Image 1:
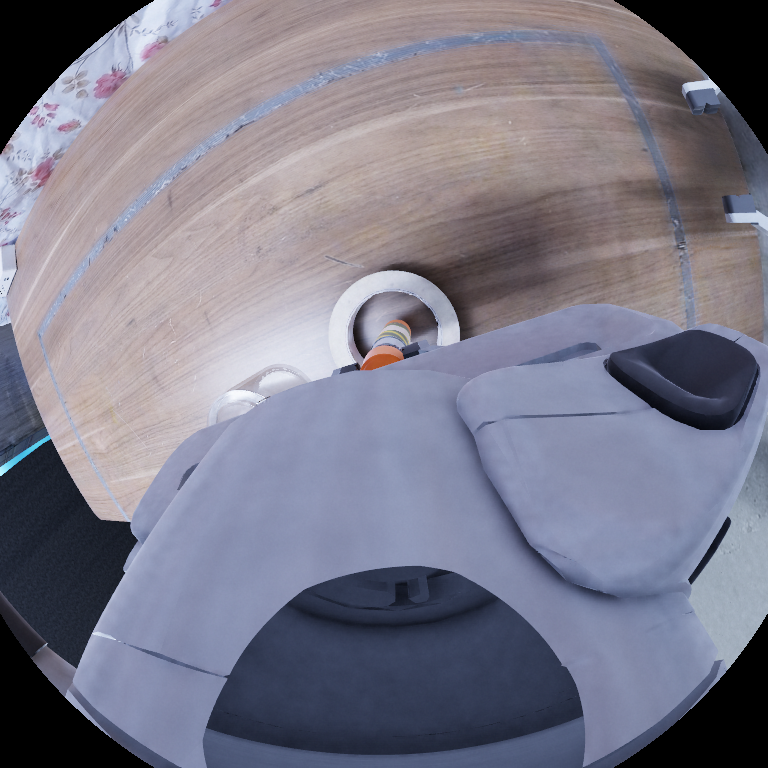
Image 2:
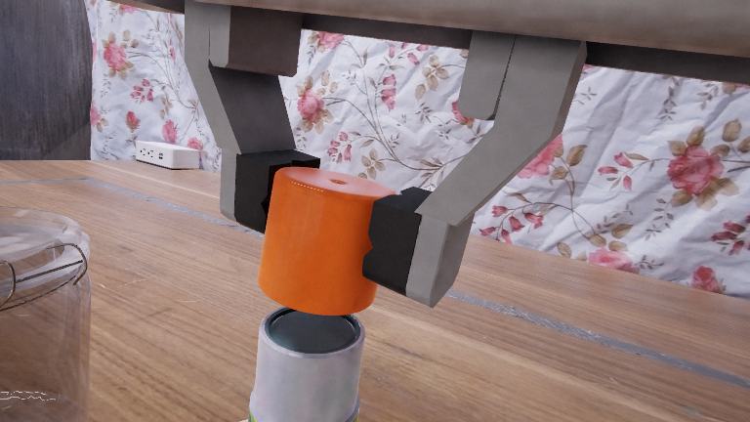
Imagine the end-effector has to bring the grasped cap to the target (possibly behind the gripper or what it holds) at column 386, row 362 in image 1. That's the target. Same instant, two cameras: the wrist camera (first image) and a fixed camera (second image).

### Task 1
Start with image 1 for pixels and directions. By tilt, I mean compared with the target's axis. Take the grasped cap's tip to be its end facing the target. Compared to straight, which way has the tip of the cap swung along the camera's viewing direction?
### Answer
Away from the camera
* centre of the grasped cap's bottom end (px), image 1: (385, 367)
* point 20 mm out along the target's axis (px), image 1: (383, 372)
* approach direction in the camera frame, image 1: [0.10, -0.34, 0.93]
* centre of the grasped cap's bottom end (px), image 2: (317, 284)
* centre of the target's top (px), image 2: (313, 325)
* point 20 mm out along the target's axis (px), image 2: (322, 244)
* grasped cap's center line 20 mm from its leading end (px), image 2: (334, 200)
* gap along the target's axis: 10.4 mm
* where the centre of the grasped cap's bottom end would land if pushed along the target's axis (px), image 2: (313, 326)
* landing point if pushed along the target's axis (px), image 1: (386, 362)
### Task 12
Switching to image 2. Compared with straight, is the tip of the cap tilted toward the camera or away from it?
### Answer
The tip is tilted 2° away from the camera.
